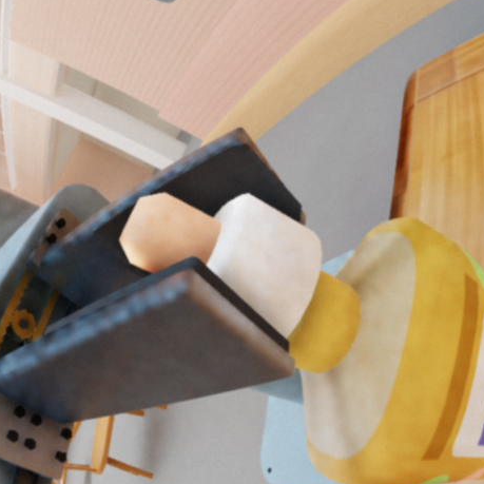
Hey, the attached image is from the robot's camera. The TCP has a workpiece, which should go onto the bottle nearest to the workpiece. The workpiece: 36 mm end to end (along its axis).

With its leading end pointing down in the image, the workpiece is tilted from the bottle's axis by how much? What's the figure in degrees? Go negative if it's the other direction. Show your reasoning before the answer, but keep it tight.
Leading end at [278, 291]
30 mm back along its center line: [156, 231]
If it were straight, that would be at [154, 237]
The difference has a component of 6.0 px up in the image
At about 5.12 px/mm, that's 6.0 / 5.12 = 1.2 mm
Its rear end leans asin(1.2 / 30) = 2° that way, so its leading end points down in the image
Answer: 2
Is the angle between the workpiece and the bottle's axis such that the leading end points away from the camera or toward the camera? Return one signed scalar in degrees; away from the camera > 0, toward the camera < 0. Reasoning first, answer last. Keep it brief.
Leading end at [278, 291]
30 mm back along its center line: [156, 231]
If it were straight, that would be at [154, 237]
The difference has a component of 1.6 px away from the camera
At about 0.67 px/mm, that's 1.6 / 0.67 = 2.4 mm
Its rear end leans asin(2.4 / 30) = 5° that way, so its leading end points toward the camera
Answer: -5
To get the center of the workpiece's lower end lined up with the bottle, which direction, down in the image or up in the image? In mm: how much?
Down, 3.3 mm
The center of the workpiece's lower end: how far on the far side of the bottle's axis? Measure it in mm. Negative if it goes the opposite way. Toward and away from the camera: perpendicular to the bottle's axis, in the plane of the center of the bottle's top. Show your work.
Leading end at [278, 291], bottle at [278, 307]
Gap along the axis ≈ 3.8 mm
Pushed straight on, it lands at [291, 297]
Its miss has a component of 8.5 px toward the camera
Scale that way ≈ 2.11 px/mm
Offset = 8.5 / 2.11 = 4.0 mm
Answer: -4.0
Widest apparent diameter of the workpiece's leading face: 138 px
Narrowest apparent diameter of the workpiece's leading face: 56 px
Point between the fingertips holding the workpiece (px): [260, 241]
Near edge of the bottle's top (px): [304, 319]
